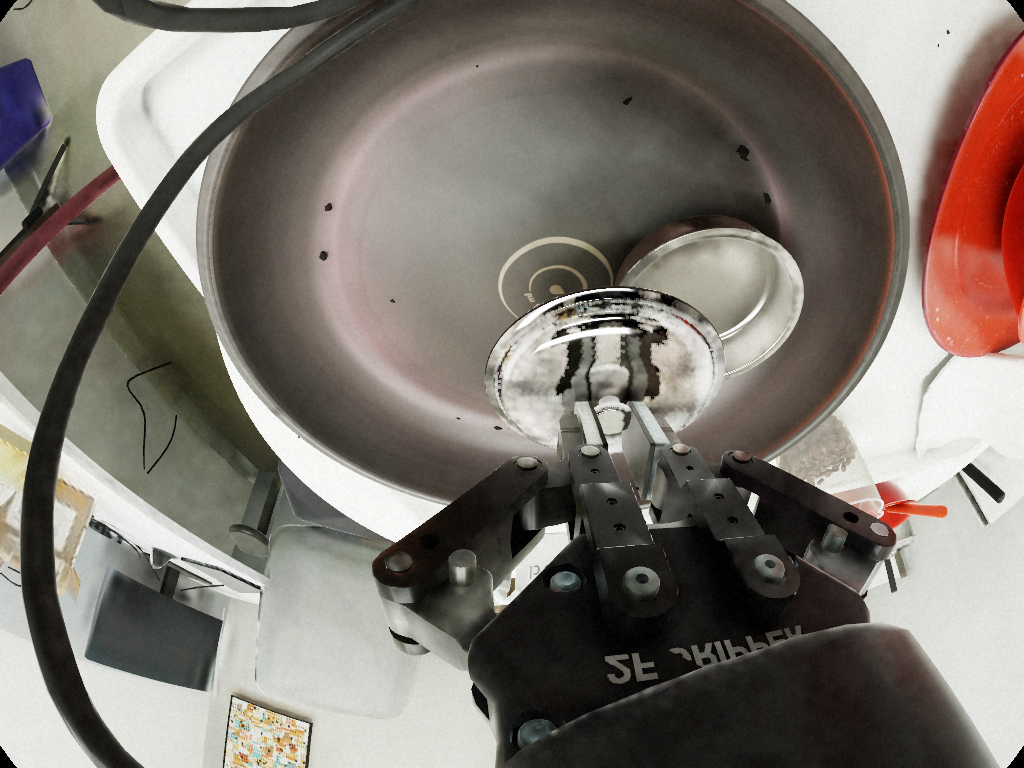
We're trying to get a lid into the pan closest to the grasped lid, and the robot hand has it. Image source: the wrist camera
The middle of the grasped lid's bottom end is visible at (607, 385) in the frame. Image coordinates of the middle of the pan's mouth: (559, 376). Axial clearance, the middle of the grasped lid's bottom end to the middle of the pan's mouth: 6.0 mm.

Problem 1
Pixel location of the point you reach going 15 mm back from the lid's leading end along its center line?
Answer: (610, 415)

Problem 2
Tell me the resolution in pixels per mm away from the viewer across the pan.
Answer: 1.6

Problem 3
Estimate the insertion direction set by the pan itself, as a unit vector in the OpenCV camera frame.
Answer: [0.05, -0.77, 0.63]

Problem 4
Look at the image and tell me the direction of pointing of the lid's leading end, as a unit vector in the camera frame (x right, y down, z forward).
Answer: [0.05, -0.75, 0.66]

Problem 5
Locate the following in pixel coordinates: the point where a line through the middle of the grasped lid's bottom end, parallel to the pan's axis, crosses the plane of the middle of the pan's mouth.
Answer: (605, 373)

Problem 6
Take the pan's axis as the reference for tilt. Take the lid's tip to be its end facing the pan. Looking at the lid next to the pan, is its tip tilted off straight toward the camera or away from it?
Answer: Its tip is tilted off away from the camera.

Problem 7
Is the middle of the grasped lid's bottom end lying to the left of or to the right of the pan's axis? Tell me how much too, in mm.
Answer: Right, 19.1 mm

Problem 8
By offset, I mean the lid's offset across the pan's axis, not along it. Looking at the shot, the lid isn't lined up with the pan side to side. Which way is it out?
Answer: Right

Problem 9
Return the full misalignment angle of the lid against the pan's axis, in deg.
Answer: 2.1°
